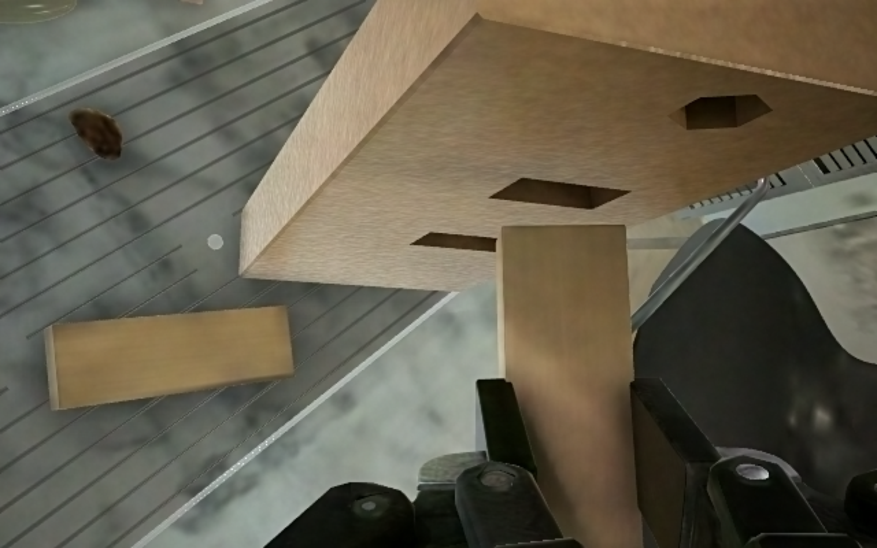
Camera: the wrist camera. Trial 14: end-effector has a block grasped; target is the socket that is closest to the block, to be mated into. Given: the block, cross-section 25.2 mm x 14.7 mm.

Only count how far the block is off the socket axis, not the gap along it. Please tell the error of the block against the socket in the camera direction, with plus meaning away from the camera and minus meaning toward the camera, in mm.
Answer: -13.1 mm
